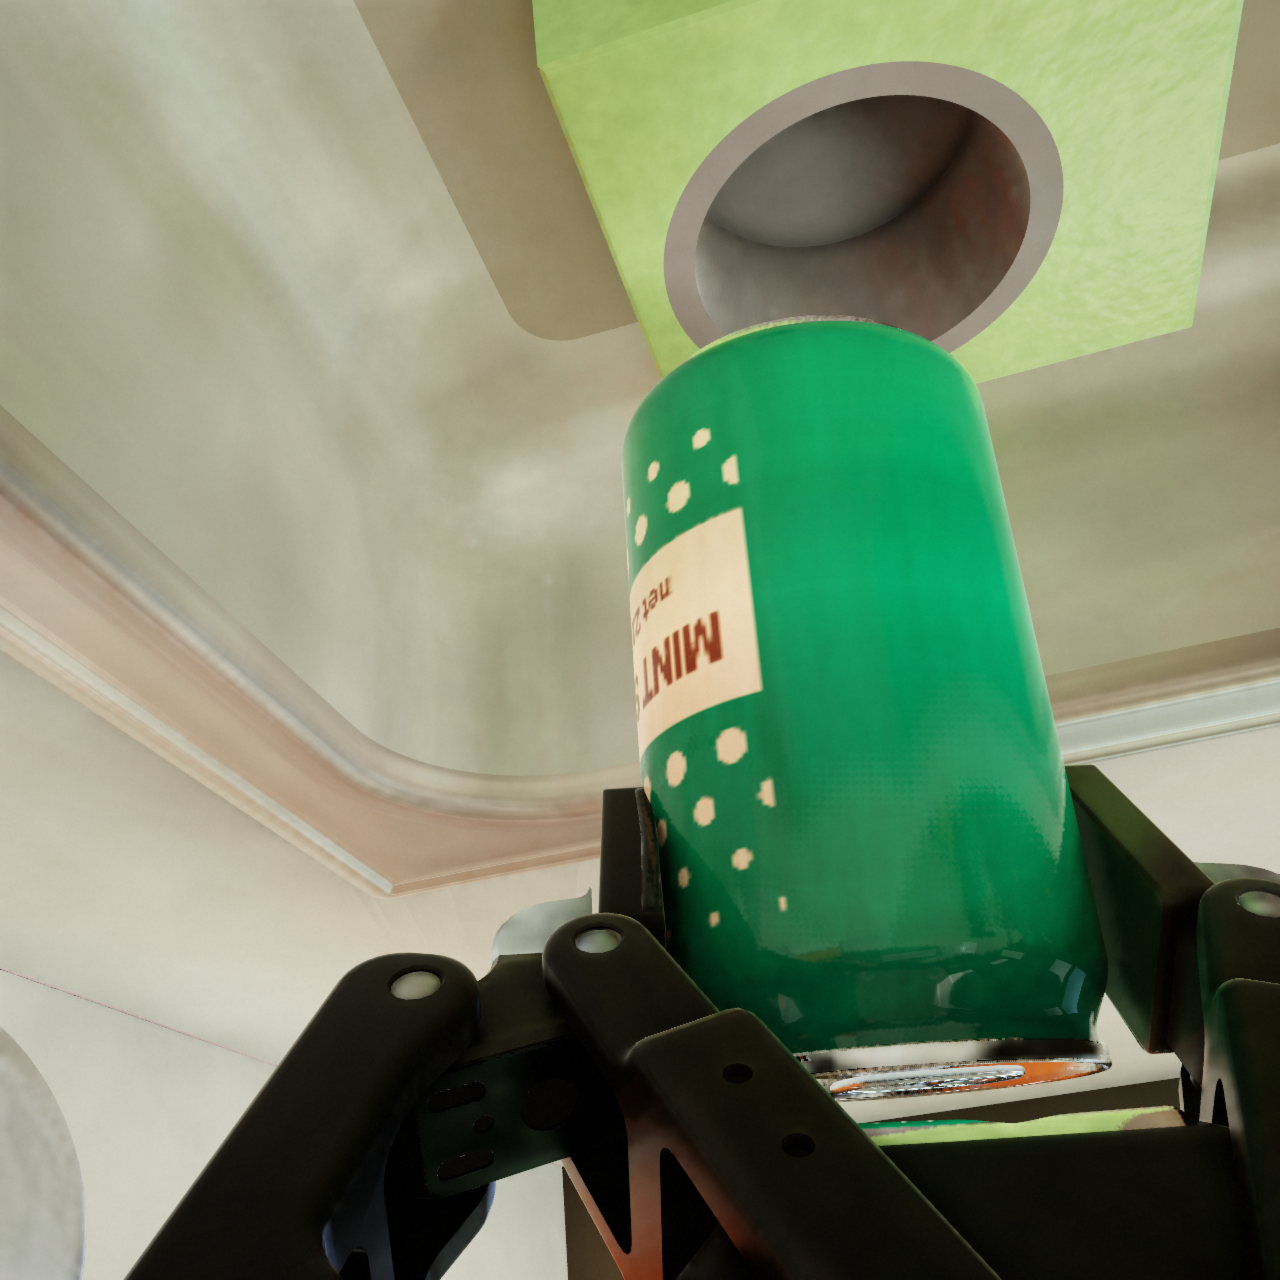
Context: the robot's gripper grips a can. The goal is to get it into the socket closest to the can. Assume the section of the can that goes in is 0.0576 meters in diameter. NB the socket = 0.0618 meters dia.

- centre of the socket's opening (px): [860, 248]
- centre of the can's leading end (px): [794, 412]
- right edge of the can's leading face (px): [947, 376]
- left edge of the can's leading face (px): [650, 445]
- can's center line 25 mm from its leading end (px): [813, 545]
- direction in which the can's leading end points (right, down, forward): [-0.06, -0.90, 0.42]
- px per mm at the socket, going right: 5.6

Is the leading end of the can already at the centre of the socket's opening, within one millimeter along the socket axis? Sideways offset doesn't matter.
no
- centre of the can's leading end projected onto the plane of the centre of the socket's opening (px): [756, 238]

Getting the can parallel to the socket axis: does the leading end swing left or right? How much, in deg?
4° left

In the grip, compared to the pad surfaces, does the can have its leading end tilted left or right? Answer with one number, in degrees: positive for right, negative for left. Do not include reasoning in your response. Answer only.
-1

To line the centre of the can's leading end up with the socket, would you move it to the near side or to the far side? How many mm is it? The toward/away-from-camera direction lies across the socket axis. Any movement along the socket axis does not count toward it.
9.8 mm to the far side

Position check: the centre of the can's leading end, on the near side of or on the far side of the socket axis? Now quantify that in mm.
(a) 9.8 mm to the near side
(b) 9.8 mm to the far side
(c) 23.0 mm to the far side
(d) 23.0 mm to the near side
a

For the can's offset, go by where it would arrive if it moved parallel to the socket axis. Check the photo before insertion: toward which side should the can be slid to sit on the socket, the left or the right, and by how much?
The right, 17.6 mm

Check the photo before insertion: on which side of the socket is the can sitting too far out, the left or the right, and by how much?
The left, 17.6 mm

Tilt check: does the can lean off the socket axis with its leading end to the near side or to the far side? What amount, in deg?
6° to the near side

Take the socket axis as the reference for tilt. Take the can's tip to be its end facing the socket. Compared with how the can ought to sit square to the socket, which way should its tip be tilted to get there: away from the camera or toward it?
Away from the camera
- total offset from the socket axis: 20.2 mm
